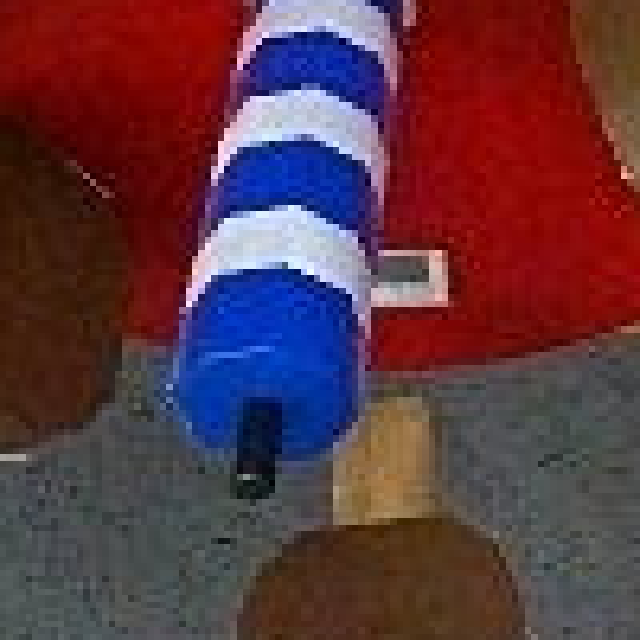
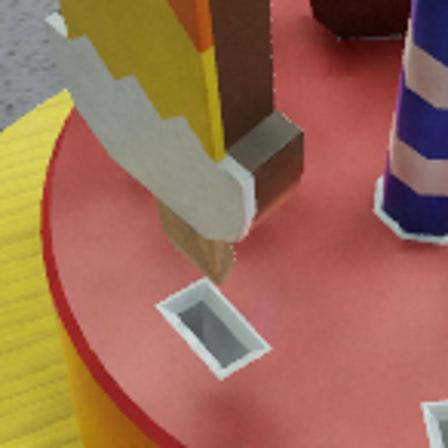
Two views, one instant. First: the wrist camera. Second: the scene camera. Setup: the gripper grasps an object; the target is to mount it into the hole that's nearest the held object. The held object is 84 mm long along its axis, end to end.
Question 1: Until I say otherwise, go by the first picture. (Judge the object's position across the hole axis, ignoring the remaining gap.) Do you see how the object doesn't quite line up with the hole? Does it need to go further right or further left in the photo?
It needs to go further left.

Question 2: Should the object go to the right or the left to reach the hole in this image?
The left

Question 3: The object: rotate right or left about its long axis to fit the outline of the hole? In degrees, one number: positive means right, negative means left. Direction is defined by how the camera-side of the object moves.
+7

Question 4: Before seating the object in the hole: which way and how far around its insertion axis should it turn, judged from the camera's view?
clockwise 7°

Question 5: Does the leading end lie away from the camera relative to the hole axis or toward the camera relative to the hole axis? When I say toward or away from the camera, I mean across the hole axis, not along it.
Away

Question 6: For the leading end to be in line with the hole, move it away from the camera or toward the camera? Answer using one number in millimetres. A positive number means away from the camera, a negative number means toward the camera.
-2

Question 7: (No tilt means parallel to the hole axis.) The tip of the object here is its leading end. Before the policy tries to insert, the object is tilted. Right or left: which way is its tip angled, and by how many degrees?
Left, 4 degrees

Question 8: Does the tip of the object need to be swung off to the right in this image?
Yes.

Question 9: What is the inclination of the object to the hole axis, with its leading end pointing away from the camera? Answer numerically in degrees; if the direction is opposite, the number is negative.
-7
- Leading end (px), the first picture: (384, 401)
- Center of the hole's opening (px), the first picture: (377, 279)
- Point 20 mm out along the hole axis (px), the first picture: (364, 424)
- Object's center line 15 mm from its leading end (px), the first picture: (384, 531)
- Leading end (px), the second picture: (201, 265)
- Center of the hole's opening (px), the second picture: (213, 327)
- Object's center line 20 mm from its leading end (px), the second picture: (182, 148)
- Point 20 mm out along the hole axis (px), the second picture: (211, 217)
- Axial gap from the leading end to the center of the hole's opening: 15 mm
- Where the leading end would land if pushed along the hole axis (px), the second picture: (203, 343)
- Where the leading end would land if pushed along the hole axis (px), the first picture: (393, 296)
